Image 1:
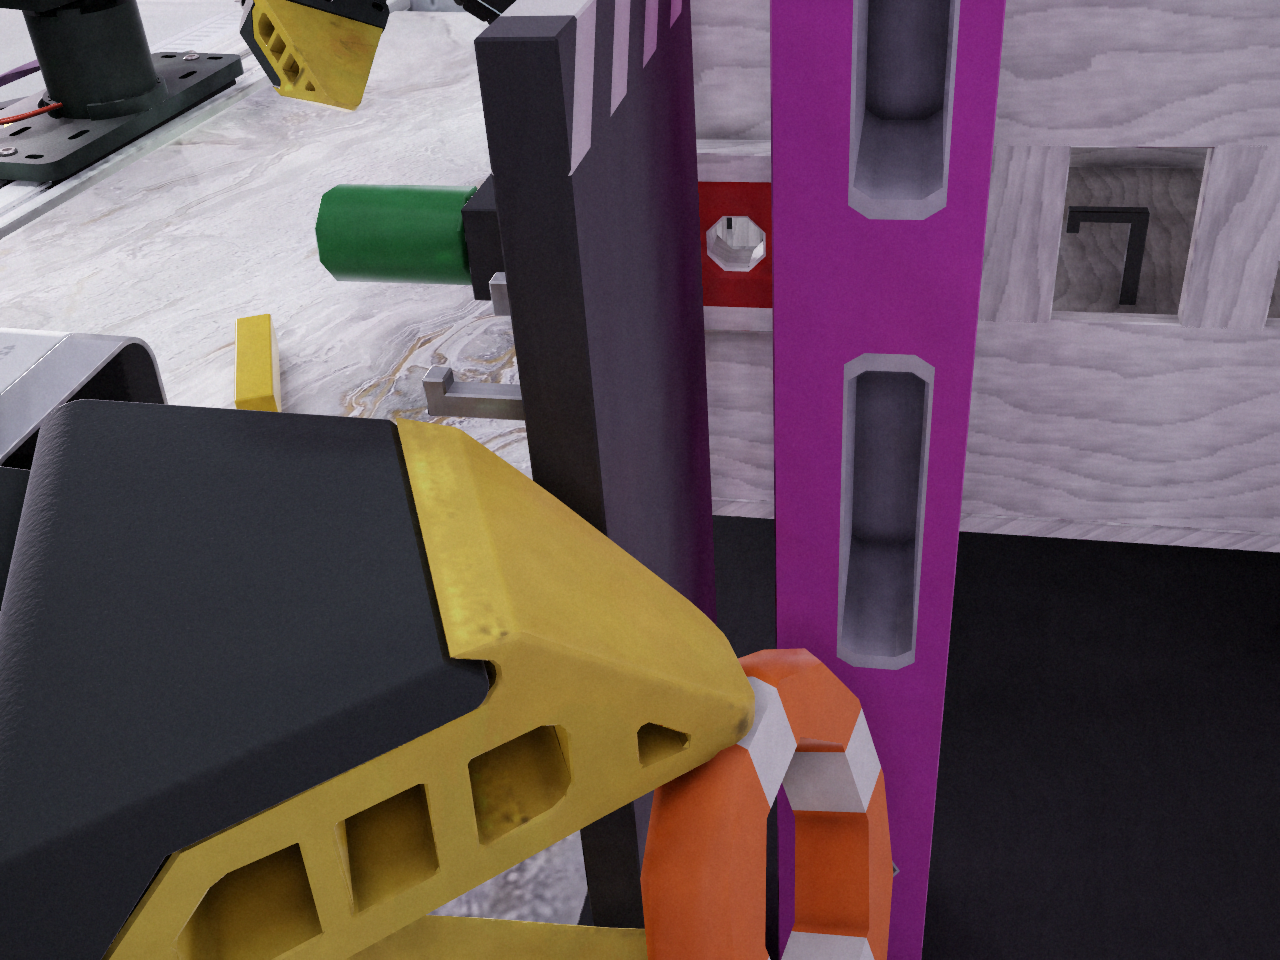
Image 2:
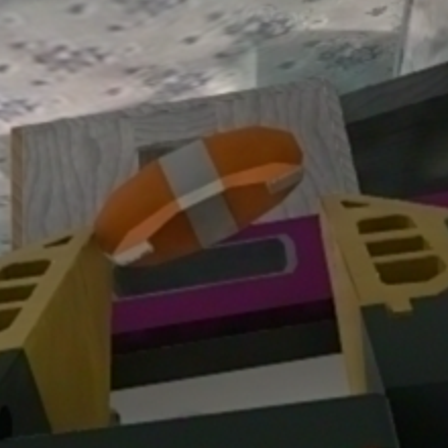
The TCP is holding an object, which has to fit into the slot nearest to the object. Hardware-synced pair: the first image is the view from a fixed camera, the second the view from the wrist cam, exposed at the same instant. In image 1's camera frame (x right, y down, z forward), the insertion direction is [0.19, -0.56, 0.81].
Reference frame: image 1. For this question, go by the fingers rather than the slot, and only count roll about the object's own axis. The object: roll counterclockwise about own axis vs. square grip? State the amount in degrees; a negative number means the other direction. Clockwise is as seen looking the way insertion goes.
19
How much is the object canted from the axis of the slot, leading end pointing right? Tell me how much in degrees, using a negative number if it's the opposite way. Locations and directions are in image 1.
11
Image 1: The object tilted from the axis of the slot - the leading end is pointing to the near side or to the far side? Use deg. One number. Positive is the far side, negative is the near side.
0
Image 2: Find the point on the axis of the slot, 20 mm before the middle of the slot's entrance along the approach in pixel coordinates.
(188, 236)
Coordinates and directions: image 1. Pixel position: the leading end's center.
(838, 728)
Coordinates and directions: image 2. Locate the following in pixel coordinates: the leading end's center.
(213, 224)
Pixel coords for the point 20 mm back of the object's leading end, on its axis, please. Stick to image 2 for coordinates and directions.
(203, 202)
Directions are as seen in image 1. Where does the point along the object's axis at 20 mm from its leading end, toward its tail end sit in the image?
(790, 854)
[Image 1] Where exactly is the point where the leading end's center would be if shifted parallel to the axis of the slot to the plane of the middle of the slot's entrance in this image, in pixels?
(853, 565)
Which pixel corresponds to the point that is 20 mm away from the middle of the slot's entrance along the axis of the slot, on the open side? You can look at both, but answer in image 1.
(875, 619)
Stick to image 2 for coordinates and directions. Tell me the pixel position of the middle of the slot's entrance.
(199, 267)
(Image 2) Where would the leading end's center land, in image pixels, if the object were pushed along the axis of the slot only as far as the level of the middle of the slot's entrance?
(227, 275)
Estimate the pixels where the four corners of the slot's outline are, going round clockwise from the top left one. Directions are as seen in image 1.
(848, 369), (930, 372), (911, 658), (840, 652)
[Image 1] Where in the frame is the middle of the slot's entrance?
(881, 524)
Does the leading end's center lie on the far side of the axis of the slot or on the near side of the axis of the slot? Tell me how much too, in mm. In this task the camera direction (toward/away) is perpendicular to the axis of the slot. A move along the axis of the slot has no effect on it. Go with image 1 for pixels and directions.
far side, 7.4 mm
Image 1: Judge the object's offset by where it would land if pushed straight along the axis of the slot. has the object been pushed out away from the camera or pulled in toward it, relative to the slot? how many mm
pushed out away from the camera, 7.4 mm
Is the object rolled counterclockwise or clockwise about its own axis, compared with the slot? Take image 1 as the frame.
counterclockwise
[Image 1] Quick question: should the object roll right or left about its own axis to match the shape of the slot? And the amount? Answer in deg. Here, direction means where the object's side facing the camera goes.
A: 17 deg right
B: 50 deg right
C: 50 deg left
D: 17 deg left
A
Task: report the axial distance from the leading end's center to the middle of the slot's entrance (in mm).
32.0 mm
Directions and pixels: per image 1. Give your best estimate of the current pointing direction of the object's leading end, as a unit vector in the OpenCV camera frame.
[0.38, -0.52, 0.76]
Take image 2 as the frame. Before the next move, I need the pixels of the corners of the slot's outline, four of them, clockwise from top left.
(111, 264), (283, 236), (289, 270), (113, 299)
